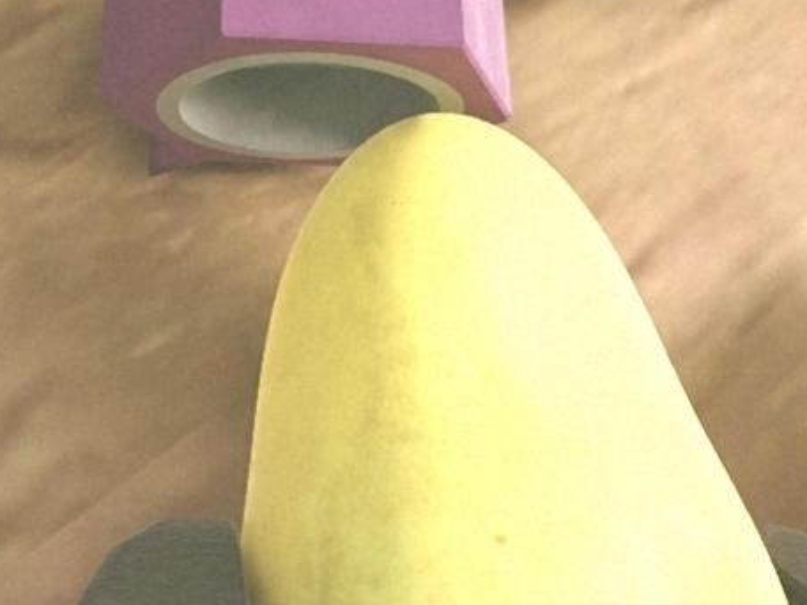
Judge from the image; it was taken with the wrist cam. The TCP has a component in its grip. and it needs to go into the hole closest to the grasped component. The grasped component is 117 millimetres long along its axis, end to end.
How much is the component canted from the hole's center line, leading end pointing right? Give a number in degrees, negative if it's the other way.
-1

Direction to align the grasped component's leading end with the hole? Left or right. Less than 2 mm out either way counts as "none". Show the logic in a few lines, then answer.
Leading end at (435, 120), hole at (307, 111)
Gap along the axis ≈ 2.6 mm
Pushed straight in, it lands at (434, 102)
Its miss has a component of 127.6 px right
Scale that way ≈ 7.32 px/mm
Offset = 127.6 / 7.32 = 17.4 mm
Final answer: Left

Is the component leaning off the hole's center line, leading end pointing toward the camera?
No
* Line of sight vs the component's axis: 67 deg
